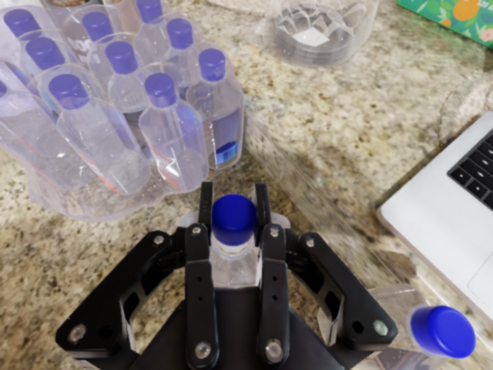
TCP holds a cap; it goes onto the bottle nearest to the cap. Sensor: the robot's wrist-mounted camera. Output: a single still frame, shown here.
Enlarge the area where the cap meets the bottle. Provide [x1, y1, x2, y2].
[180, 180, 280, 280]
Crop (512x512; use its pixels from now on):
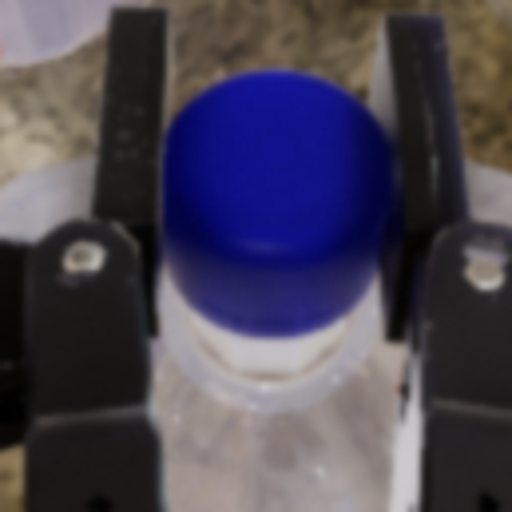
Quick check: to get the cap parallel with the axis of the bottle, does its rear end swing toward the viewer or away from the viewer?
Toward
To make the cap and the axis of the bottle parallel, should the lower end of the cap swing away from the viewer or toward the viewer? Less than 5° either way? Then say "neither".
Away
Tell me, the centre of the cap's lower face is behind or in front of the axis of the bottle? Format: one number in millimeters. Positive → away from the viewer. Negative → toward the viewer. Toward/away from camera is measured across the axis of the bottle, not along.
0.3
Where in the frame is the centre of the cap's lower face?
[272, 240]
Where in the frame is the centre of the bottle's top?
[269, 261]
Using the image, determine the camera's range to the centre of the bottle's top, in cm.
18.7 cm
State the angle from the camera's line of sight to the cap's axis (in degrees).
32
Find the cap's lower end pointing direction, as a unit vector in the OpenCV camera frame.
[-0.07, 0.66, 0.75]
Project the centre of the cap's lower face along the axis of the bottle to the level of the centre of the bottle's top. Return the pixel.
[272, 259]
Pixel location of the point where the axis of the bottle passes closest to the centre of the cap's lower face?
[269, 242]
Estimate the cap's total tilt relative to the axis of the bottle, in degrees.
13
